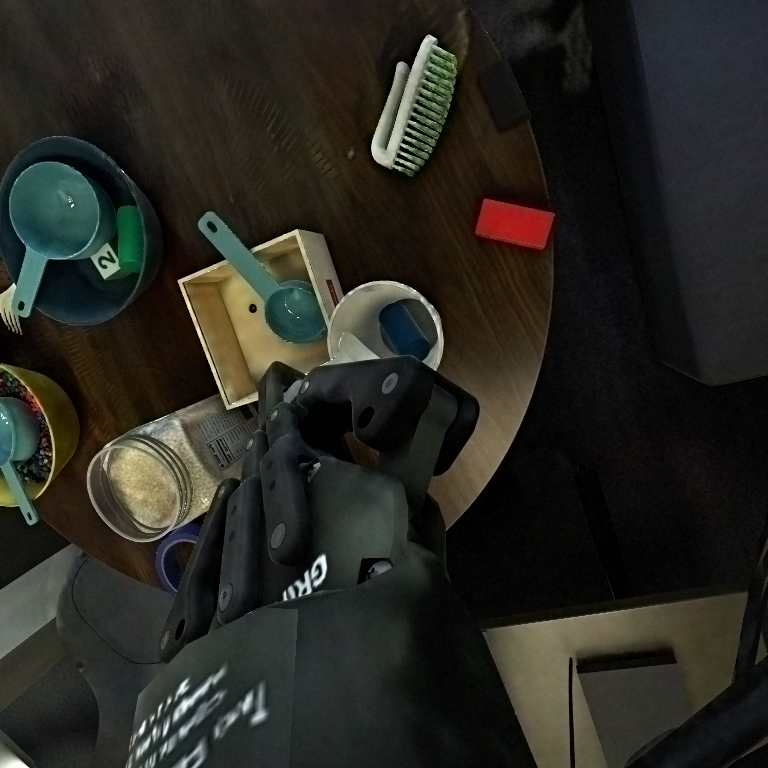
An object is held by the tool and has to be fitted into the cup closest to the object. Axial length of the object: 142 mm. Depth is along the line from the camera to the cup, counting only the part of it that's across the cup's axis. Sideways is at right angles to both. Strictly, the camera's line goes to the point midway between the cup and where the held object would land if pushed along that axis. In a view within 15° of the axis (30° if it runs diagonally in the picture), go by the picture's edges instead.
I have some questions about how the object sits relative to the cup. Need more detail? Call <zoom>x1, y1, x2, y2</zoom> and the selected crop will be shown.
<zoom>230, 250, 450, 470</zoom>
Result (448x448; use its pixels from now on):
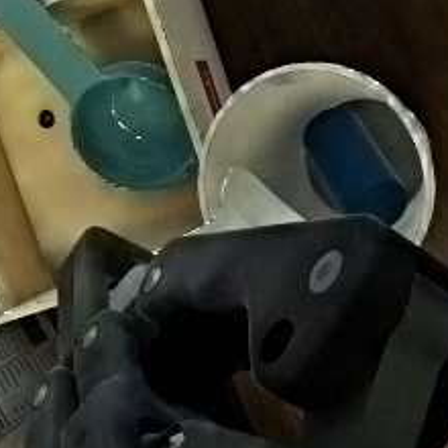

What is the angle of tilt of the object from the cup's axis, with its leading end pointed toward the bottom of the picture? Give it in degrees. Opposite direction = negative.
0

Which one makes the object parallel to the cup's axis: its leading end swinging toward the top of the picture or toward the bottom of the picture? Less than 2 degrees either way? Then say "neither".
neither

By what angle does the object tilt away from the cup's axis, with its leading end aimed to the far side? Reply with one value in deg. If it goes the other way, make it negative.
0

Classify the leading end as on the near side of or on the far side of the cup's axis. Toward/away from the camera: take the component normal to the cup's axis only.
far side

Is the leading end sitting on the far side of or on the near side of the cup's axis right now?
far side
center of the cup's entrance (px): (311, 186)
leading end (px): (281, 203)
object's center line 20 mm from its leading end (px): (265, 213)
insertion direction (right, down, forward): [0.23, -0.21, 0.95]
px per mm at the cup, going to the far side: 2.7
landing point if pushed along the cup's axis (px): (302, 192)
